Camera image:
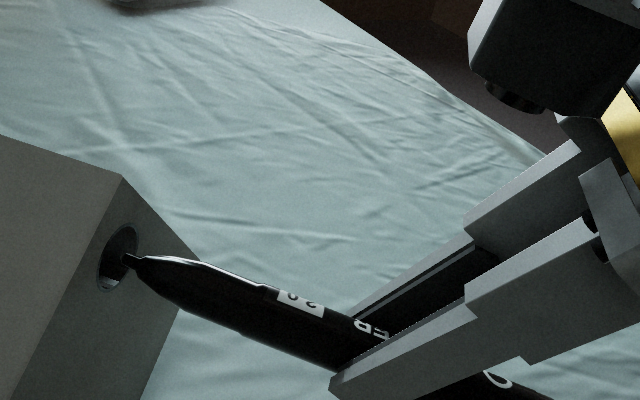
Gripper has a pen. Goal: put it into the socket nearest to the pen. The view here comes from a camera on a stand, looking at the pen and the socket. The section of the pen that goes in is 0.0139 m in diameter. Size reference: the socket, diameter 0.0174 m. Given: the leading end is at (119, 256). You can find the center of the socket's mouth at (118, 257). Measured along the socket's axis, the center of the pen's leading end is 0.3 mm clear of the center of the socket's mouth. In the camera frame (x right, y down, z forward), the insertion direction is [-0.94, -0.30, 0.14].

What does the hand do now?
Tilt the pen's back end 2 deg toward the top of the picture and 10 deg nearer to the camera, pivoting on its leading end. Then slide it straight in.
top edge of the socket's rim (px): (131, 226)
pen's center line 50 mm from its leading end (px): (294, 325)
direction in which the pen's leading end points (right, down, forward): [-0.93, -0.37, -0.02]
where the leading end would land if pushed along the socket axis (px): (118, 256)
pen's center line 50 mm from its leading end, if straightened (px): (295, 318)
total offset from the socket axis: 0.4 mm
